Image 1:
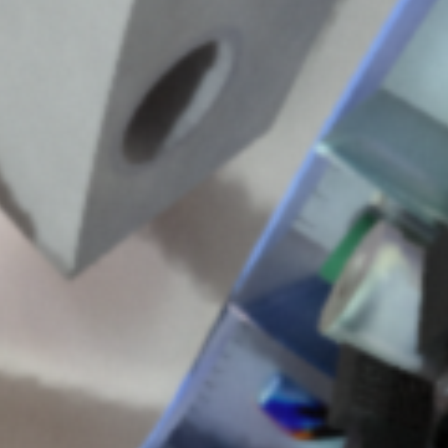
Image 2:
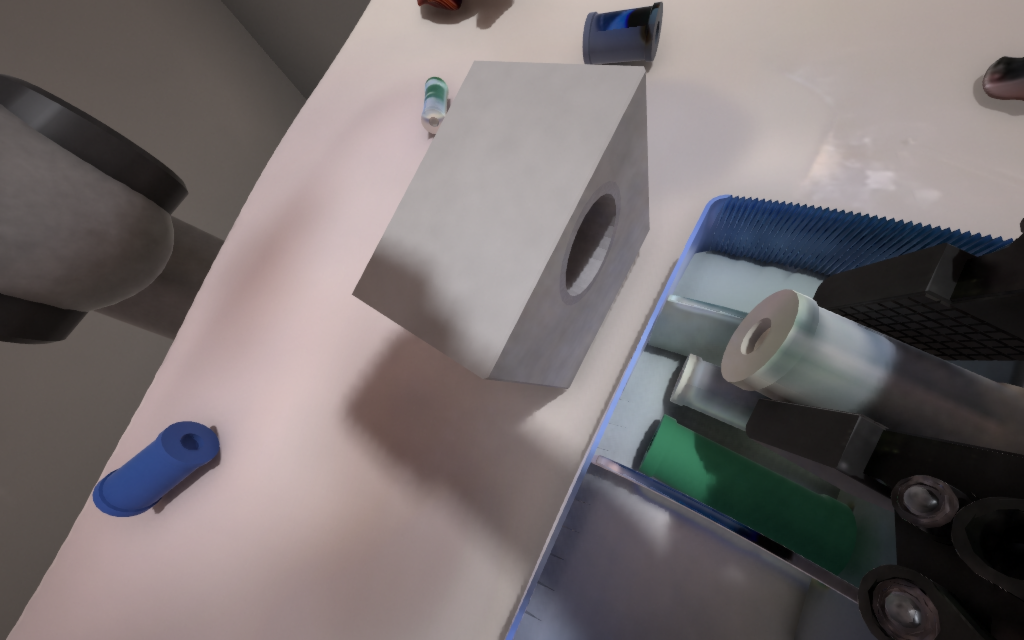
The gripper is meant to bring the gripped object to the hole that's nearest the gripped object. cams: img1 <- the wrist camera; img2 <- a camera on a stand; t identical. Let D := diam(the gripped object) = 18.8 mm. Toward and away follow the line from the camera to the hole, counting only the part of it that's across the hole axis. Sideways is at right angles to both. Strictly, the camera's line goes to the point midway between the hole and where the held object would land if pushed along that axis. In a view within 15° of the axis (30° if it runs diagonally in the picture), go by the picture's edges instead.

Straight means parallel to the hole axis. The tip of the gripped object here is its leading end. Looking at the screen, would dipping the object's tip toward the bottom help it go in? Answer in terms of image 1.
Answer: No
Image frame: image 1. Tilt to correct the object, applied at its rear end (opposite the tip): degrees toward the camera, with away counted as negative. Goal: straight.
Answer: 10.6°
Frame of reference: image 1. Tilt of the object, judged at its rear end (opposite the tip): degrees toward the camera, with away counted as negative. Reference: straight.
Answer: -10.6°
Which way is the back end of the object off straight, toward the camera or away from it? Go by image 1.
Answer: Away from the camera, by 10.6°.
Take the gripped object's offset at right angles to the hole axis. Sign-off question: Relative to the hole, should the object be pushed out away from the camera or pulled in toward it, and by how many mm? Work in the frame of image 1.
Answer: In toward the camera, 5 mm
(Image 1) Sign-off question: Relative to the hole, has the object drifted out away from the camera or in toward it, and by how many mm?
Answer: Out away from the camera, 5 mm
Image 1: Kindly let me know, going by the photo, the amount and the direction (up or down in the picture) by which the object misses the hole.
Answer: Down, 3 mm
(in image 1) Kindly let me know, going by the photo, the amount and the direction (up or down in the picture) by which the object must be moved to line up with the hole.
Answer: Up, 3 mm
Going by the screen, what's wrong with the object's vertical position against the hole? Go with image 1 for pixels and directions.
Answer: It's low
